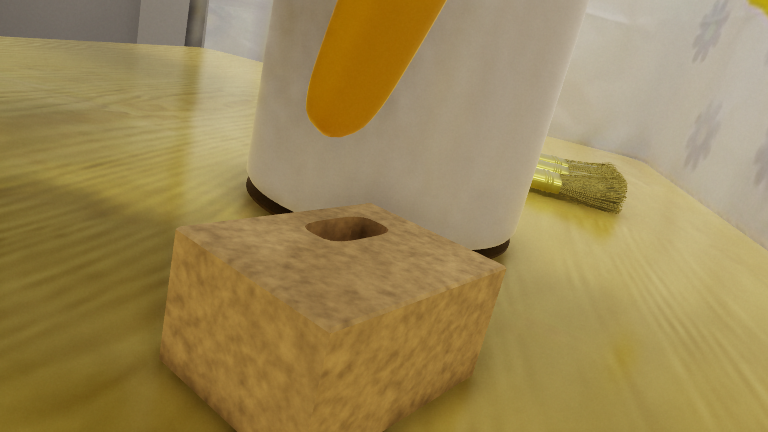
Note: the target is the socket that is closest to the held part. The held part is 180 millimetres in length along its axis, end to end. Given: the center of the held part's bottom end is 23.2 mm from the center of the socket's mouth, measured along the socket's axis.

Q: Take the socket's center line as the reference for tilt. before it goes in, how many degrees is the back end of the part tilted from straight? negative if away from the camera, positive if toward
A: +11°

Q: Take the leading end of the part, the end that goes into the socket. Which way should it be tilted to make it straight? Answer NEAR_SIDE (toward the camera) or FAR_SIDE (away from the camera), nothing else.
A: NEAR_SIDE

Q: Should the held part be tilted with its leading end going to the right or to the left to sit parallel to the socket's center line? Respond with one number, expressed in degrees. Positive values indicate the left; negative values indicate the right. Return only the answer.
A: -14

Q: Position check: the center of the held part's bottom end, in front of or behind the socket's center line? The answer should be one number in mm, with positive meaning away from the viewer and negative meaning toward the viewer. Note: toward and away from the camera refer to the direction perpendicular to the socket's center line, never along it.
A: -11

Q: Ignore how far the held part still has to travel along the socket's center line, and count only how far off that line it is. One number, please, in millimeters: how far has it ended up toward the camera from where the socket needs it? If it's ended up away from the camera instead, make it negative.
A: +11 mm

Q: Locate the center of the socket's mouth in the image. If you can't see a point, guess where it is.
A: [348, 228]

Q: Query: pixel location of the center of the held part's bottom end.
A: [329, 131]

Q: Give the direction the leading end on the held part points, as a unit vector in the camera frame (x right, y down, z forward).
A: [-0.45, 0.78, 0.43]

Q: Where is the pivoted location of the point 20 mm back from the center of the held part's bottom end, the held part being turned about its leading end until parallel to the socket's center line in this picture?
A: [350, 29]

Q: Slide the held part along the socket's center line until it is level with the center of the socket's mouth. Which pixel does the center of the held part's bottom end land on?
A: [308, 237]
